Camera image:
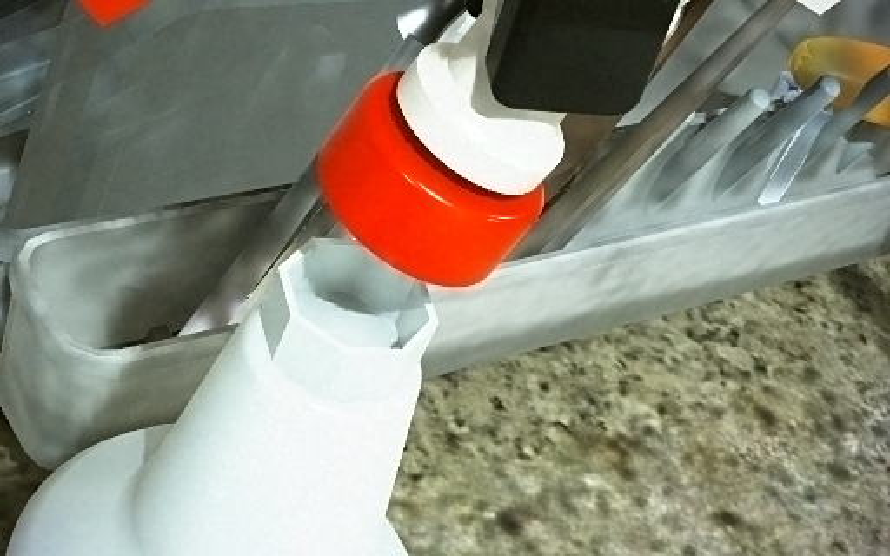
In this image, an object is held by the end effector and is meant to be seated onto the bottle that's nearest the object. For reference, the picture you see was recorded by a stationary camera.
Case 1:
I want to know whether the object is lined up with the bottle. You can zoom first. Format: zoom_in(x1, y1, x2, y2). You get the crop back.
zoom_in(140, 30, 550, 440)
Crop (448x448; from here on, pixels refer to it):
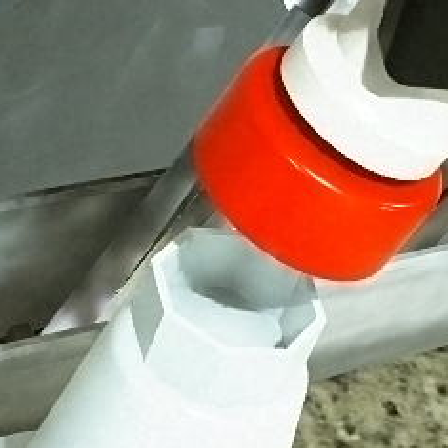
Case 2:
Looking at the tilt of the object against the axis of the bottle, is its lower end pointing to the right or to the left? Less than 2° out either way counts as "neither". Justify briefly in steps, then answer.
Lower end at (294, 192)
20 mm back along its center line: (371, 95)
If it were straight, that would be at (343, 88)
The difference has a component of 28.9 px to the right
At about 7.37 px/mm, that's 28.9 / 7.37 = 3.9 mm
Its top leans asin(3.9 / 20) = 11° that way, so its lower end points to the left
So: Left
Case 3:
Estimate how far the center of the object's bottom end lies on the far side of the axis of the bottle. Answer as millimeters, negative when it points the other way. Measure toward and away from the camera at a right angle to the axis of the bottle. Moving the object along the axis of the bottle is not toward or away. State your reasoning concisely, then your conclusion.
Lower end at (294, 192), bottle at (239, 290)
Gap along the axis ≈ 20.3 mm
Pushed straight on, it lands at (250, 288)
Its miss has a component of 5.8 px further from the camera
Scale that way ≈ 4.49 px/mm
Offset = 5.8 / 4.49 = 1.3 mm
So: 1.3
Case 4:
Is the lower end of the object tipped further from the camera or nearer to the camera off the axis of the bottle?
Nearer
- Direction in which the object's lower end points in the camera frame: [-0.53, 0.64, 0.56]
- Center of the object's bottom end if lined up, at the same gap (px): (282, 193)
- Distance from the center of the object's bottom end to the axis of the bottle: 2.0 mm
